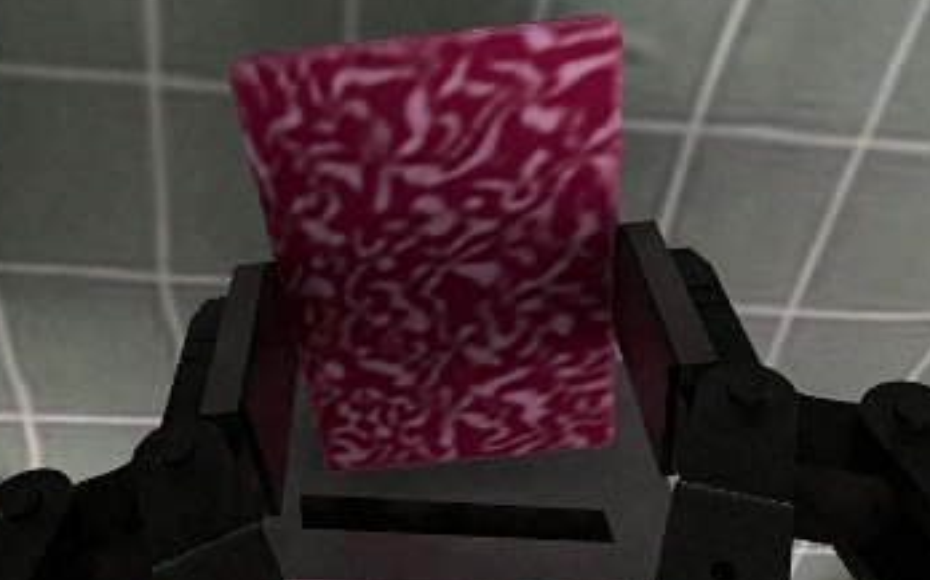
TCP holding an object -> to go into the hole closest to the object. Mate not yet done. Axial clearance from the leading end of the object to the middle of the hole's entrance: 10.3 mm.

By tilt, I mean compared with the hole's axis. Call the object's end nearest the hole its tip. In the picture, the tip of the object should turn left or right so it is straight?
left

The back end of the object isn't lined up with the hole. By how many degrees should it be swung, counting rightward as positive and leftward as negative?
+14.5°

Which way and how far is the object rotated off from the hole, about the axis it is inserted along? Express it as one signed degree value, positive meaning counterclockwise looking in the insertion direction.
-1.6°

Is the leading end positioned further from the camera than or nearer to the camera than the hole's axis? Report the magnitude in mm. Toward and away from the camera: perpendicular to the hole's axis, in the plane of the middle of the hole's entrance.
6.3 mm further

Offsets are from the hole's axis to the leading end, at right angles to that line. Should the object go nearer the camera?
Yes

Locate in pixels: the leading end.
[467, 459]

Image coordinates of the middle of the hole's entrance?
[458, 518]

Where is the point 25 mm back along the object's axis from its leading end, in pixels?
[456, 366]

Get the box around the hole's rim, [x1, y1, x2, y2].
[298, 494, 615, 543]

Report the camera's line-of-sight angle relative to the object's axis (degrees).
42.1

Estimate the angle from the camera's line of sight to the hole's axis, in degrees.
39.6

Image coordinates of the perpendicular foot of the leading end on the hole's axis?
[468, 485]

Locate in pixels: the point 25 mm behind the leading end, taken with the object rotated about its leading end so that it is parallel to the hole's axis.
[491, 367]
